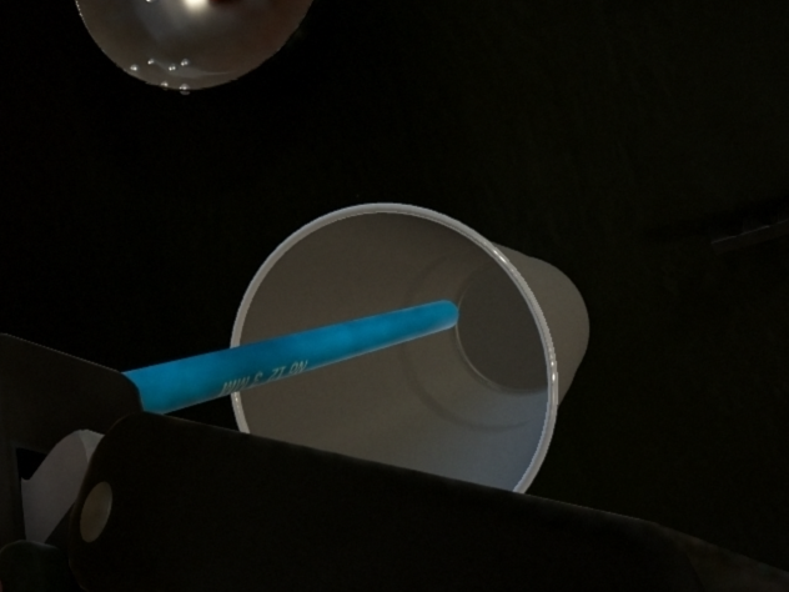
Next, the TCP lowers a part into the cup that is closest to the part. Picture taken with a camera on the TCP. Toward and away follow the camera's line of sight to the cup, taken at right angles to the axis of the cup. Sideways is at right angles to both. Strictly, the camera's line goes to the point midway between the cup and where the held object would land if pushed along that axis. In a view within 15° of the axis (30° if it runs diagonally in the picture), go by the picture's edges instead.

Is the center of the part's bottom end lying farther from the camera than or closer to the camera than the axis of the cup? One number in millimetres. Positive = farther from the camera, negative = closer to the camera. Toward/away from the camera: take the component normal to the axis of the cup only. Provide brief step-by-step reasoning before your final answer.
Leading end at (446, 314), cup at (382, 378)
Gap along the axis ≈ 22.7 mm
Pushed straight in, it lands at (469, 307)
Its miss has a component of 106.4 px closer to the camera
Scale that way ≈ 3.45 px/mm
Offset = 106.4 / 3.45 = 30.8 mm
So: -30.8
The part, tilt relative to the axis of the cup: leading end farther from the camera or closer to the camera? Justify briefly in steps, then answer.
Leading end at (446, 314)
50 mm back along its center line: (370, 334)
If it were straight, that would be at (380, 332)
The difference has a component of 9.7 px farther from the camera
At about 4.42 px/mm, that's 9.7 / 4.42 = 2.2 mm
Its rear end leans asin(2.2 / 50) = 3° that way, so its leading end points closer to the camera
So: closer
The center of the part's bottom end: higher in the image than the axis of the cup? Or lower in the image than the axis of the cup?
higher
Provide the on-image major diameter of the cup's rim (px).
337 px
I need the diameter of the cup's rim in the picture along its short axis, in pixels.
308 px
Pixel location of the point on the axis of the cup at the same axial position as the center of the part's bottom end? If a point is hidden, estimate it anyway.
(353, 390)
